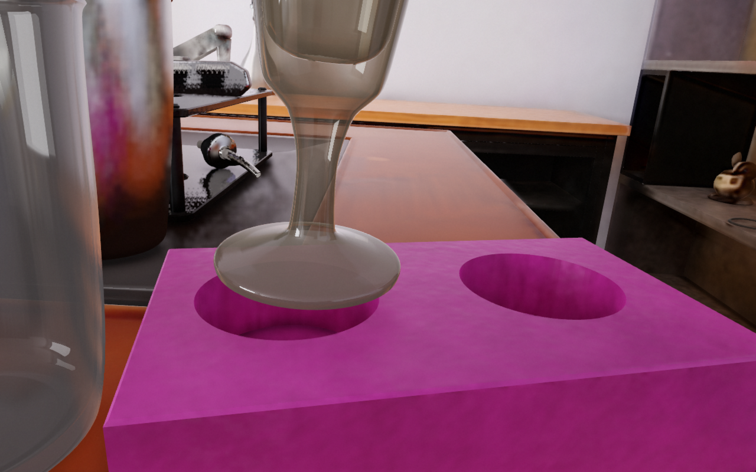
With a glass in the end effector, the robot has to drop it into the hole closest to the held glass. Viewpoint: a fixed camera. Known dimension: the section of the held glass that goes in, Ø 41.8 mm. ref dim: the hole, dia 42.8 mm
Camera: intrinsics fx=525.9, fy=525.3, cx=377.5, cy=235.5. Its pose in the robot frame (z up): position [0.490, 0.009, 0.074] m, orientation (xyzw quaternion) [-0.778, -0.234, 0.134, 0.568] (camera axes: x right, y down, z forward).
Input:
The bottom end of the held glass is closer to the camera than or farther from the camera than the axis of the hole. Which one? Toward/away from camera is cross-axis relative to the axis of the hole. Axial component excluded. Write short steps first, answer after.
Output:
Leading end at (309, 263), hole at (289, 294)
Gap along the axis ≈ 8.7 mm
Pushed straight in, it lands at (308, 298)
Its miss has a component of 4.4 px closer to the camera
Scale that way ≈ 1.83 px/mm
Offset = 4.4 / 1.83 = 2.4 mm
So: Closer
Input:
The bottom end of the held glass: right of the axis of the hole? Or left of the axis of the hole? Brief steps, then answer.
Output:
Leading end at (309, 263), hole at (289, 294)
Gap along the axis ≈ 8.7 mm
Pushed straight in, it lands at (308, 298)
Its miss has a component of 19.2 px right
Scale that way ≈ 4.29 px/mm
Offset = 19.2 / 4.29 = 4.5 mm
So: Right
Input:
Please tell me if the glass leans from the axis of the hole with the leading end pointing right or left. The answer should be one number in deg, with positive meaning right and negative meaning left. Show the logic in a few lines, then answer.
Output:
Leading end at (309, 263)
50 mm back along its center line: (323, 30)
If it were straight, that would be at (312, 30)
The difference has a component of 9.9 px right
At about 5.15 px/mm, that's 9.9 / 5.15 = 1.9 mm
Its top leans asin(1.9 / 50) = 2° that way, so its leading end points left
So: -2
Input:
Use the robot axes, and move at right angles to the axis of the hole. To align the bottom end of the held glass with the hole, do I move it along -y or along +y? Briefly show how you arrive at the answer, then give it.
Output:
Move right ≈ -4.5 mm, along [0.78, 0.63, 0.00]
Move farther from the camera ≈ 2.4 mm, along [-0.63, 0.78, 0.00]
y: -4.5 × 0.63 + 2.4 × 0.78 = -1.0 mm
So: -y
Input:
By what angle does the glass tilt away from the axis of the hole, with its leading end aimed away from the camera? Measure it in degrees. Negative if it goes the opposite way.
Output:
4
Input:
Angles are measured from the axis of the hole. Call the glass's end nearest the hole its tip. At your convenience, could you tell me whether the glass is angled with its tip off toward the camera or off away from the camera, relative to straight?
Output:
Away
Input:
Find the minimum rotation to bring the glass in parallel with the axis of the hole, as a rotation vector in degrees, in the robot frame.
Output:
[-1, -4, 0]
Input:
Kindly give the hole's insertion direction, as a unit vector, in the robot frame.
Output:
[0.00, 0.00, -1.00]
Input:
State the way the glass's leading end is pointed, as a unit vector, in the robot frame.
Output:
[-0.07, 0.03, -1.00]
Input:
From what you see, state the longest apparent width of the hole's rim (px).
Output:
185 px
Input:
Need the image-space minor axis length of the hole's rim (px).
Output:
79 px
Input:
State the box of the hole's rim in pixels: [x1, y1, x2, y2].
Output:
[193, 261, 379, 340]
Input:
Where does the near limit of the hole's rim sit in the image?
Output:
(287, 340)
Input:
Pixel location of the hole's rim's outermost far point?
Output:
(291, 260)
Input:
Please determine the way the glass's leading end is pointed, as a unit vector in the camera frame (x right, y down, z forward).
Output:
[-0.10, 0.92, 0.37]
